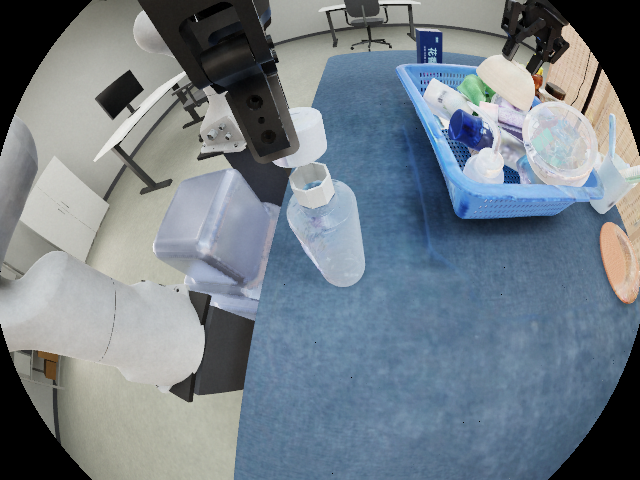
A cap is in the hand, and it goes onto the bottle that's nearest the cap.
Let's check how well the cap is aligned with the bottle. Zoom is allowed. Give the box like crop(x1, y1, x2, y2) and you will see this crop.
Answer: crop(240, 120, 340, 220)
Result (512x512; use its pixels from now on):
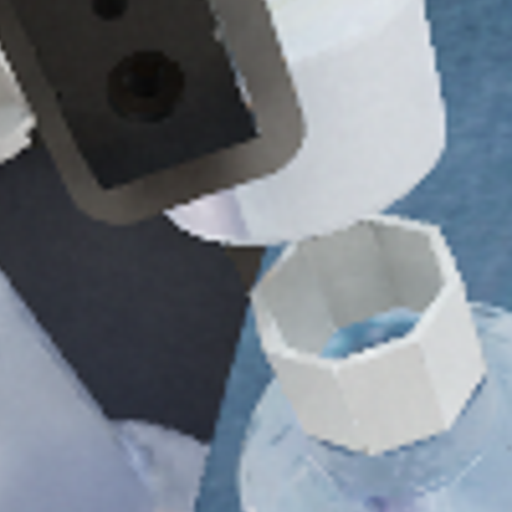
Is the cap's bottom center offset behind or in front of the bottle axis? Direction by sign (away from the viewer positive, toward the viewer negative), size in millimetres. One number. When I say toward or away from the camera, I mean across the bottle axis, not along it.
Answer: 0.1
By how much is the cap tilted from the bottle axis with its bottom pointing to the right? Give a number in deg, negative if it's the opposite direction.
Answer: -5
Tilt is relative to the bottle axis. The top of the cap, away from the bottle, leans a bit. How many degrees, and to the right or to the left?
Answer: 5° to the right
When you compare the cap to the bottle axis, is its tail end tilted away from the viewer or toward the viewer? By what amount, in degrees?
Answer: away, 4°
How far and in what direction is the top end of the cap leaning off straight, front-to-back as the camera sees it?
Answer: 4° away from the camera
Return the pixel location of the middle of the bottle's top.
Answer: (352, 286)
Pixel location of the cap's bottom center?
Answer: (302, 160)
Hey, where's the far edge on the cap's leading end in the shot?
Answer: (275, 97)
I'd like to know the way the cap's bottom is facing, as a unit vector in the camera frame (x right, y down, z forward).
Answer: [0.18, 0.56, 0.81]
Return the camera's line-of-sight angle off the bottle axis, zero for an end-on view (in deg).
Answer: 47°
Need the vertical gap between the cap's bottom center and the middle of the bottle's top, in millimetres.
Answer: 21.0 mm
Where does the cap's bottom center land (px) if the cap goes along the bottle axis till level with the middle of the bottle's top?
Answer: (353, 285)
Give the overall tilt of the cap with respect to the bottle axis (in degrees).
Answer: 7°
